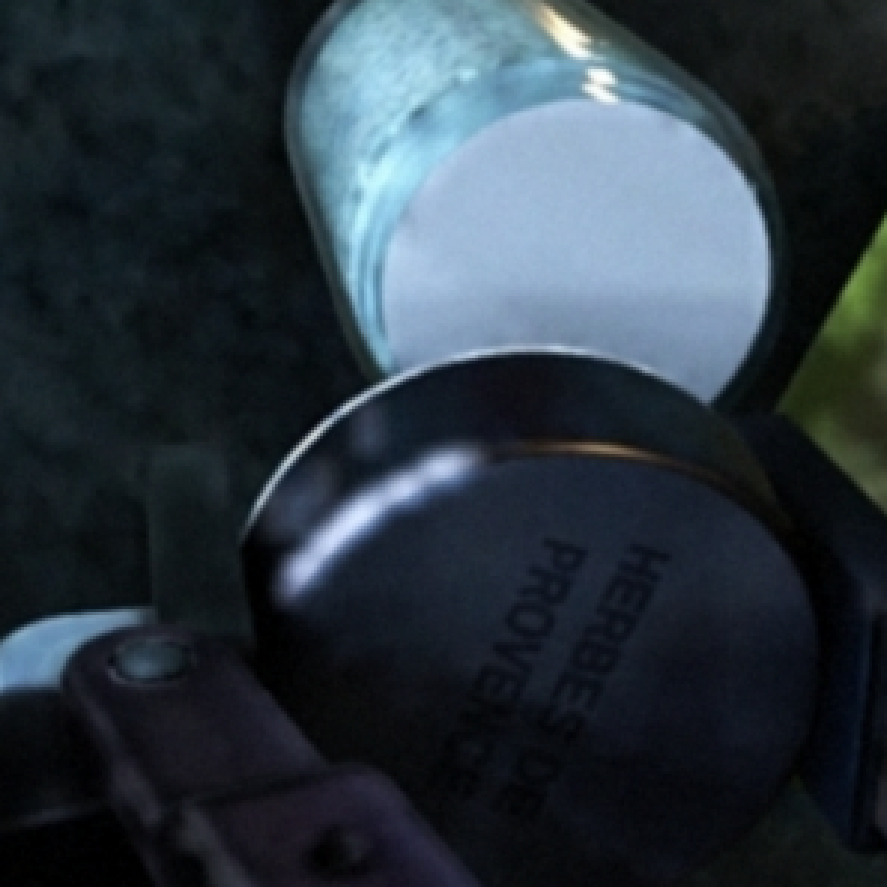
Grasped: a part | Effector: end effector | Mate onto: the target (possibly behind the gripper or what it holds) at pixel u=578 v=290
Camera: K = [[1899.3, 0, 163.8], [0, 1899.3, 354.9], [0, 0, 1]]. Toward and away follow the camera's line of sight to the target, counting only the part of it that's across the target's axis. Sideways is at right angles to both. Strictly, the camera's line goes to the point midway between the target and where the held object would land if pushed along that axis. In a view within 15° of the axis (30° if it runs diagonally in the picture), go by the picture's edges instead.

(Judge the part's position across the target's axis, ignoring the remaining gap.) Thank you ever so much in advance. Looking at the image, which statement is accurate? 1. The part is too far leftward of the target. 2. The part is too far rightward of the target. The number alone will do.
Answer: 1
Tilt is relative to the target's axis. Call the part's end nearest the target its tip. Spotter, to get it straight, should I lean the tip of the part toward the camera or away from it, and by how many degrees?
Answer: Away from the camera, 6.1°
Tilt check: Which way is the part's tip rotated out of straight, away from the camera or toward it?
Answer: The tip is rotated 6.1° toward the camera.
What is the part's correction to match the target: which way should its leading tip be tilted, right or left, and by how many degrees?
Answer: Left, 3.1 degrees
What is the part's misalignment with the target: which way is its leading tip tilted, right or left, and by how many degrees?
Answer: Right, 3.1 degrees
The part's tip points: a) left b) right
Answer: b
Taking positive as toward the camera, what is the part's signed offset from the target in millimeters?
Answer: -7.9 mm
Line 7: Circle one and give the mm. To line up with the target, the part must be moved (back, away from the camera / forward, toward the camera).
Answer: Forward, toward the camera, 7.9 mm
